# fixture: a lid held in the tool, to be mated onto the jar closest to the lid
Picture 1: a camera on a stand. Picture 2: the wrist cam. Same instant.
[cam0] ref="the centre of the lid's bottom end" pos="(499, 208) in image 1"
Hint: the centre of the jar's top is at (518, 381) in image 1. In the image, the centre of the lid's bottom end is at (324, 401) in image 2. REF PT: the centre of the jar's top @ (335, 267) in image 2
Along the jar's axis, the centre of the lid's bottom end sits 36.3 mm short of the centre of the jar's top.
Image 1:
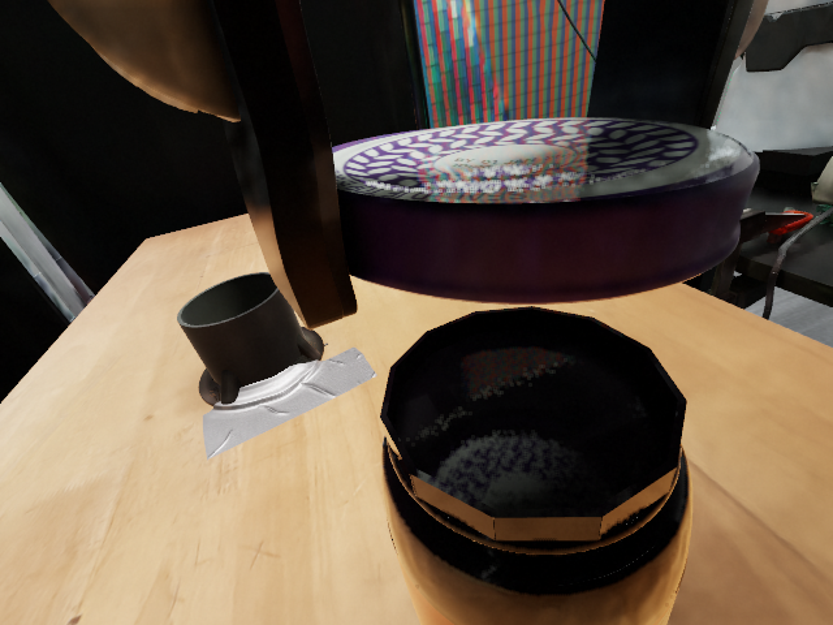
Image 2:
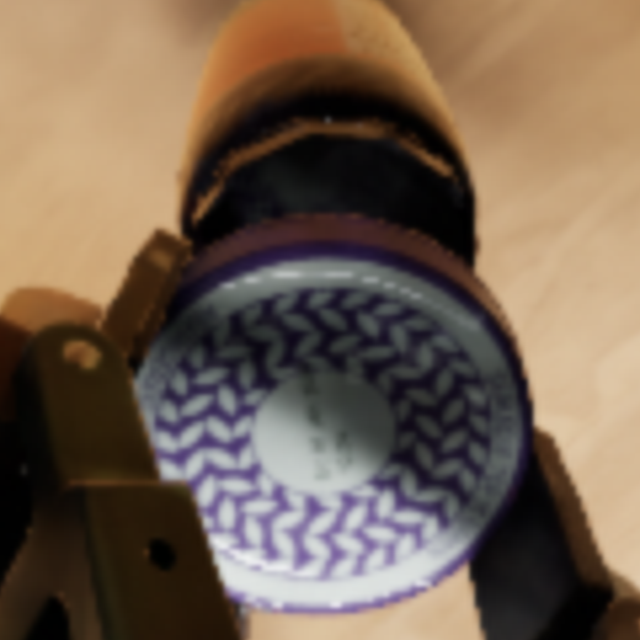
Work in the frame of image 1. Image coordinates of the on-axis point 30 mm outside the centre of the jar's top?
(514, 252)

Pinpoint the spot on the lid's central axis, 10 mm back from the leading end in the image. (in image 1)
(503, 147)

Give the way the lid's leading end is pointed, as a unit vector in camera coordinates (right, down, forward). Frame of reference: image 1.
[0.06, 0.85, 0.53]

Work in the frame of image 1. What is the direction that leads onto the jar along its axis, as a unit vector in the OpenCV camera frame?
[0.16, 0.84, 0.52]

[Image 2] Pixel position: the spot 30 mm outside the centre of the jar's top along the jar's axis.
(346, 357)

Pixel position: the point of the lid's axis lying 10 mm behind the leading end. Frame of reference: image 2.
(324, 440)

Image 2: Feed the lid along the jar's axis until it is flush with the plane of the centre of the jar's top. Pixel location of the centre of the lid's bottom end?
(315, 284)

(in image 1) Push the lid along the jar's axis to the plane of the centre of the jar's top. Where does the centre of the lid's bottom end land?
(507, 365)

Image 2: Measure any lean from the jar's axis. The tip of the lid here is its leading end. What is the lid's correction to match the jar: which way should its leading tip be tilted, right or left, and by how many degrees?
Left, 3 degrees

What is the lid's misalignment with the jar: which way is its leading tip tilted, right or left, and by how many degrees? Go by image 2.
Right, 3 degrees

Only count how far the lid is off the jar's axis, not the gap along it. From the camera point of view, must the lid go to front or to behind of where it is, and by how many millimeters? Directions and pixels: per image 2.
To front, 3.4 mm

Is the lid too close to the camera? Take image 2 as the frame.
No.

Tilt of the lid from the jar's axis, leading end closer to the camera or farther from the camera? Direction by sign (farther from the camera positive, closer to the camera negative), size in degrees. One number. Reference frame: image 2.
5

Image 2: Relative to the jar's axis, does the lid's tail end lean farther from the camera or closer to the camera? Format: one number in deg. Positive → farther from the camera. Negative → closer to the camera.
-5
